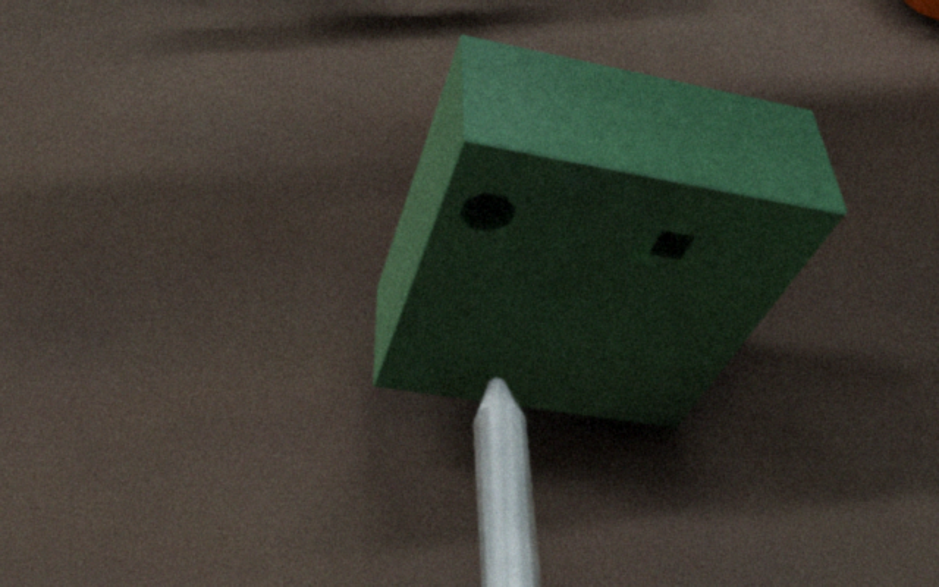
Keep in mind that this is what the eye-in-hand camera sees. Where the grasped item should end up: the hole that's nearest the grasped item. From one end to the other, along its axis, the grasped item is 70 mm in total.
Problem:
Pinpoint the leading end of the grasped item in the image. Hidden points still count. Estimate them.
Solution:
(496, 381)
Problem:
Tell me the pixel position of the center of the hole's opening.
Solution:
(487, 212)
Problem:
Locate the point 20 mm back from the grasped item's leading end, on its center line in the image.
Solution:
(504, 496)
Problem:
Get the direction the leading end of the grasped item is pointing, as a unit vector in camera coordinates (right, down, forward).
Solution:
[-0.04, -0.72, 0.69]
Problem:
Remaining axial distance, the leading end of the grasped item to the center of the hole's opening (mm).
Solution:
32 mm
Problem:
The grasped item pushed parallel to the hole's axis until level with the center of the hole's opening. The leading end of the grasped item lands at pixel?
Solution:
(488, 223)
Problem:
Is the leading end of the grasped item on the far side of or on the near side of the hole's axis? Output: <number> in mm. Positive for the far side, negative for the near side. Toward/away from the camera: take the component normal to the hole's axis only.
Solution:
3
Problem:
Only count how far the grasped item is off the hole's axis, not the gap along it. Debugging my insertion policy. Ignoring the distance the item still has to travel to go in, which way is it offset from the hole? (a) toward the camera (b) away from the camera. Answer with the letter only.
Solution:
b
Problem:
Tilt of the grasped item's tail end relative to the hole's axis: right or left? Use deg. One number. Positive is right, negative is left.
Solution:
1
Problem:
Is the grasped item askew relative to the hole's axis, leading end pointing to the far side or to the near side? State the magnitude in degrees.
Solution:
Far side, 4 degrees
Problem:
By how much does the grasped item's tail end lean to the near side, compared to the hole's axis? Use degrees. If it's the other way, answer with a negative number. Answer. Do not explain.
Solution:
4
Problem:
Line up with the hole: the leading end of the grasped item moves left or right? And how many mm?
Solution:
0 mm
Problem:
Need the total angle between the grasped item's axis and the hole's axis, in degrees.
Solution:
4 degrees
